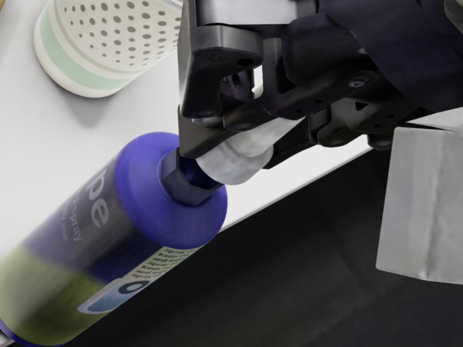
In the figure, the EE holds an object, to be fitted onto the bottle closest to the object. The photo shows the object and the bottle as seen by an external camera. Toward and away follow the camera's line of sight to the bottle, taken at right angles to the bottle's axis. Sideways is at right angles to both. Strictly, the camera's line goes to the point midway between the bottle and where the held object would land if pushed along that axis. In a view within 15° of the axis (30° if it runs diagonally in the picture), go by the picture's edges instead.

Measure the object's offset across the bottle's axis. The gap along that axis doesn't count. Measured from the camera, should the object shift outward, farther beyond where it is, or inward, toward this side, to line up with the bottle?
Inward
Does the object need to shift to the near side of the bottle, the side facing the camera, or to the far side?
near
